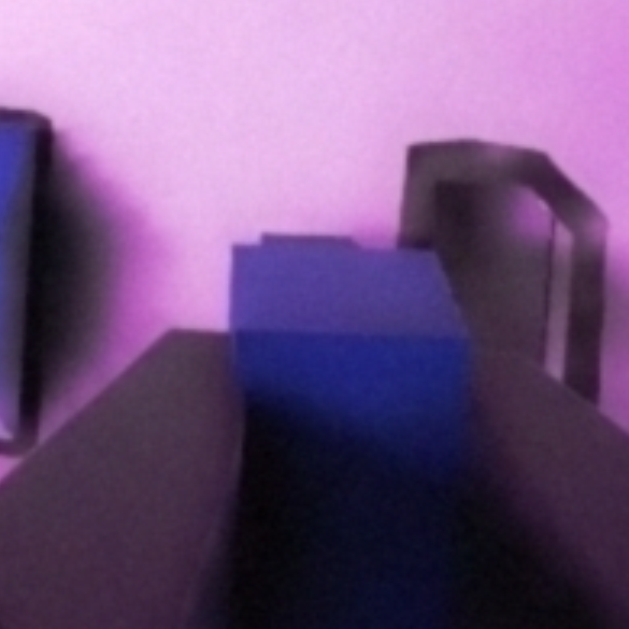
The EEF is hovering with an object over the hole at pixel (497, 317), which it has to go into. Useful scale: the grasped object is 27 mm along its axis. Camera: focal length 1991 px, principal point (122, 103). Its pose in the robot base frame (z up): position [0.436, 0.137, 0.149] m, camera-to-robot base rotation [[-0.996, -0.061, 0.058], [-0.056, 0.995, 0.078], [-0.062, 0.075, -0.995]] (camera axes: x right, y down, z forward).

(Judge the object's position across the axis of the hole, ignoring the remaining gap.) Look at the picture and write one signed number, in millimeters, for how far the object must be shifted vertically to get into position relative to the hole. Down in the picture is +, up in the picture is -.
-1.5 mm

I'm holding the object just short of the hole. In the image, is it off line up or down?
down
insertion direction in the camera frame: [0.06, -0.07, 1.00]

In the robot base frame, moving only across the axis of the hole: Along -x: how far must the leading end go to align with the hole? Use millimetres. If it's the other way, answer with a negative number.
12.3

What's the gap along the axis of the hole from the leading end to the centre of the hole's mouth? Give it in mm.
Hard to tell from nearly end-on: about 3 to 17 mm. A look from the side would settle it.

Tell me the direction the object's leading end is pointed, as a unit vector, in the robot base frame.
[0.03, -0.12, -0.99]

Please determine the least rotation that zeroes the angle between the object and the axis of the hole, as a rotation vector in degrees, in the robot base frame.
[7, 1, 0]

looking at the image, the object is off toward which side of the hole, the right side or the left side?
the left side
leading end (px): (315, 360)
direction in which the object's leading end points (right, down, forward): [0.04, -0.20, 0.98]

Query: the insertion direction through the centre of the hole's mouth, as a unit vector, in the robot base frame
[0.00, 0.00, -1.00]

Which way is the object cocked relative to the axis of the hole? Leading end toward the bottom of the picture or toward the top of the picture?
up

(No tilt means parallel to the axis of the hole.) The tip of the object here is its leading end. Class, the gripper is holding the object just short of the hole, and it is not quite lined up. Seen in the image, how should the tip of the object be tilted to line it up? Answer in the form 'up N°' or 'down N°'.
down 7°
